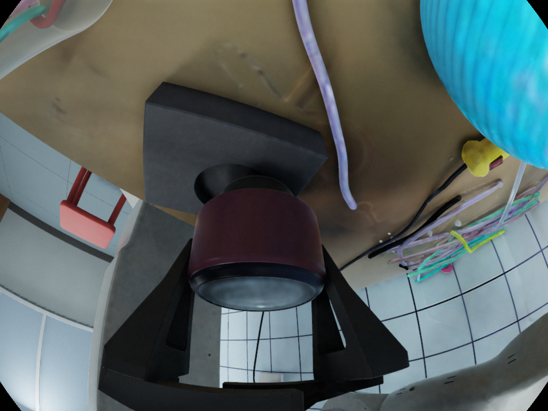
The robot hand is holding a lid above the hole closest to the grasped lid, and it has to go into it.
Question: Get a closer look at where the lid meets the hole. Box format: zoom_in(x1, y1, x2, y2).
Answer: zoom_in(160, 140, 370, 350)
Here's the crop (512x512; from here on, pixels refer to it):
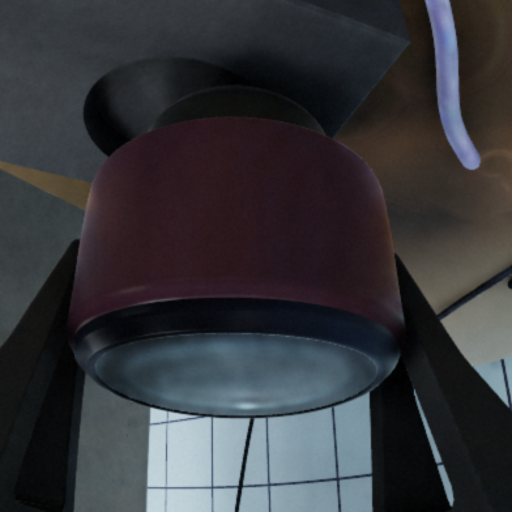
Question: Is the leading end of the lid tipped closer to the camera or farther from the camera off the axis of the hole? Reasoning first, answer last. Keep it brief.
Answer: If it were straight, the lid would be seen about 52° from end-on
It's seen about 47° from end-on
Its back end leans 52 - 47 = 5° closer to the camera, so its leading end points farther from the camera
Answer: farther
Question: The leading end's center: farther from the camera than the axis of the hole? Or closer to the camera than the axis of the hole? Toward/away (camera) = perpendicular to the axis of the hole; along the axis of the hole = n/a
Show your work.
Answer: Leading end at (236, 146), hole at (177, 127)
Gap along the axis ≈ 1.8 mm
Pushed straight in, it lands at (237, 141)
Its miss has a component of 9.9 px farther from the camera
Scale that way ≈ 2.39 px/mm
Offset = 9.9 / 2.39 = 4.1 mm
Answer: farther
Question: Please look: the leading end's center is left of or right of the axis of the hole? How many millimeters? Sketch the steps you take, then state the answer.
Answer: Leading end at (236, 146), hole at (177, 127)
Gap along the axis ≈ 1.8 mm
Pushed straight in, it lands at (237, 141)
Its miss has a component of 60.0 px right
Scale that way ≈ 3.75 px/mm
Offset = 60.0 / 3.75 = 16.0 mm
Answer: right, 16.0 mm
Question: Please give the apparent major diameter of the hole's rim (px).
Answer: 192 px
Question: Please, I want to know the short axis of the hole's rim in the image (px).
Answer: 124 px
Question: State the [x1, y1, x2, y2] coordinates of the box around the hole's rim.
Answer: [83, 57, 274, 181]
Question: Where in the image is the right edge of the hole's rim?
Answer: (273, 134)
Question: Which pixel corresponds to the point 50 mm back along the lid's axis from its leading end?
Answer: (235, 319)
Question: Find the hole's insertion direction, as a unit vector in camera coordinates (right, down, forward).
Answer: [-0.03, -0.80, 0.60]
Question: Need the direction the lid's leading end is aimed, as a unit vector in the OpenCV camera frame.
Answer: [-0.04, -0.75, 0.66]
